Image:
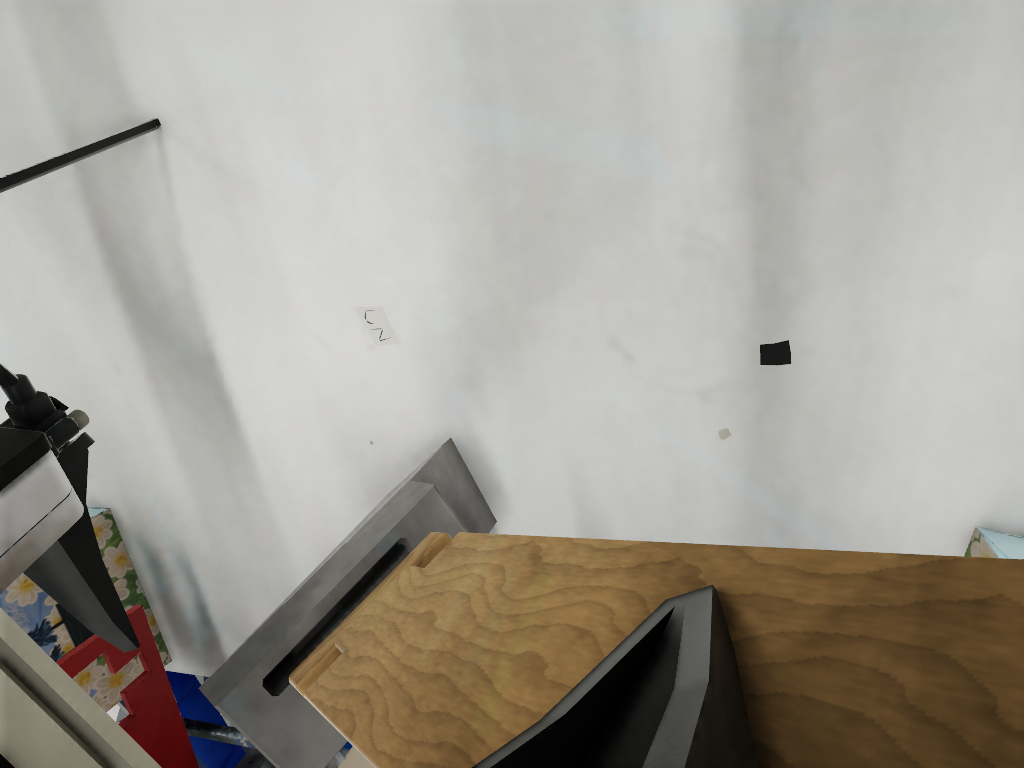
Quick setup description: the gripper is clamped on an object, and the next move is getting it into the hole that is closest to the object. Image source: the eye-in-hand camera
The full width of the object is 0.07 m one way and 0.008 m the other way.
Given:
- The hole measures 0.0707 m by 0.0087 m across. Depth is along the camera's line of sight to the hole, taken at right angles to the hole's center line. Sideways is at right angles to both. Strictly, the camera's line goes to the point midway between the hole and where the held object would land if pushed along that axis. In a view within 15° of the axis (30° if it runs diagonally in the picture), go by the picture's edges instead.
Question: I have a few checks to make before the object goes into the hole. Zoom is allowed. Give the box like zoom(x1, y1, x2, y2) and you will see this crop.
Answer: zoom(190, 148, 810, 768)
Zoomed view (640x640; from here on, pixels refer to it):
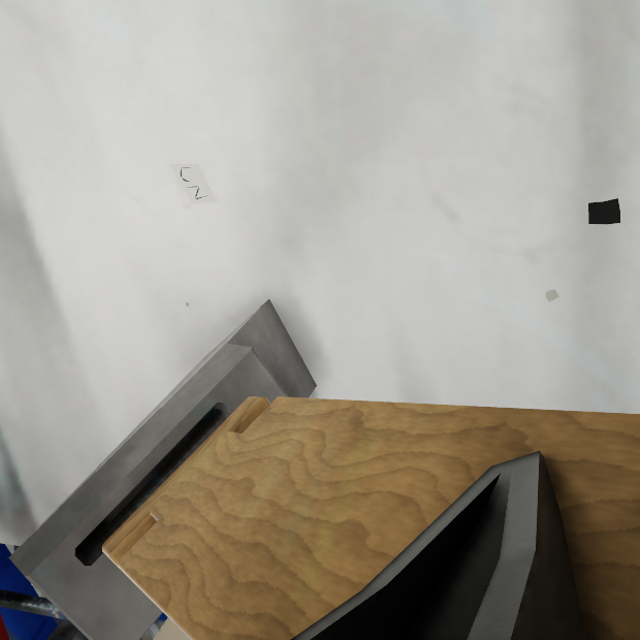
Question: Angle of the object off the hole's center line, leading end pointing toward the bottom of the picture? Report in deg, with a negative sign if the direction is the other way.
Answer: 1.4
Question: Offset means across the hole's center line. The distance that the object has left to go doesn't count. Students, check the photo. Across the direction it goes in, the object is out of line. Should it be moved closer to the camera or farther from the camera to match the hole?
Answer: Closer
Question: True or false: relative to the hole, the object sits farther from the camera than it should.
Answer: True
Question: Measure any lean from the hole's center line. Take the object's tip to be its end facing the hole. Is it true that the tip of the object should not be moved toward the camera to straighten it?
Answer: No
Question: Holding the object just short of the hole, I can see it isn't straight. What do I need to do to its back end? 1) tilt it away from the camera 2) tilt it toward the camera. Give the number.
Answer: 1
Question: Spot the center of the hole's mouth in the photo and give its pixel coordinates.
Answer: (157, 479)
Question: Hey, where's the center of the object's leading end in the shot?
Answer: (186, 474)
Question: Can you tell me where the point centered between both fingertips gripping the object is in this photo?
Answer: (540, 479)
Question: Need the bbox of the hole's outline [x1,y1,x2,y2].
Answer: [74, 402, 230, 566]
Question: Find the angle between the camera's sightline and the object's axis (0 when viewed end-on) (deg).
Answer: 18.0
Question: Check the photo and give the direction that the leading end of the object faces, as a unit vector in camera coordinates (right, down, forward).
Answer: [-0.46, 0.15, 0.88]
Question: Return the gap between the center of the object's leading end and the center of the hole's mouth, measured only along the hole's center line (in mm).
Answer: 14.4
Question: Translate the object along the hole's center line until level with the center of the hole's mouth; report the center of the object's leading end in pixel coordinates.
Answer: (168, 465)
